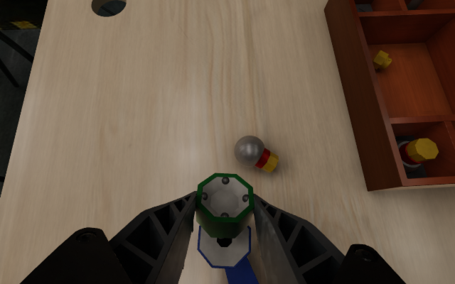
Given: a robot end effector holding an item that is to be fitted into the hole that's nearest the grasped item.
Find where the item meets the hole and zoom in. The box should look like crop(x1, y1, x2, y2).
crop(180, 184, 280, 284)
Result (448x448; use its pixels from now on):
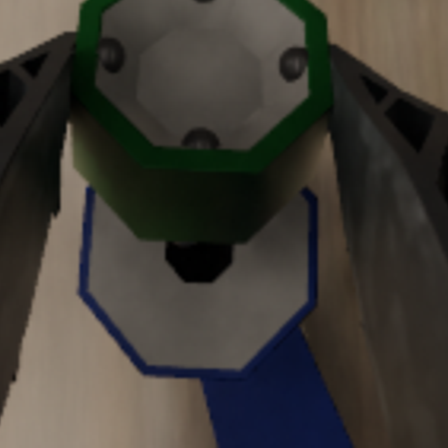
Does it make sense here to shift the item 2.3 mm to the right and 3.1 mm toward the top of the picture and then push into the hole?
Not yet. That move goes the wrong way. Tilt the item's back end 3.5° to the left and 30.4° toward the bottom of the picture, pivoting on its leading end. Shift the item 2.3 mm to the right and 3.1 mm toward the bottom of the picture. Then push it straight in.
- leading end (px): (184, 227)
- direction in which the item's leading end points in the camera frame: [-0.07, 0.74, 0.67]
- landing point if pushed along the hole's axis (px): (185, 224)
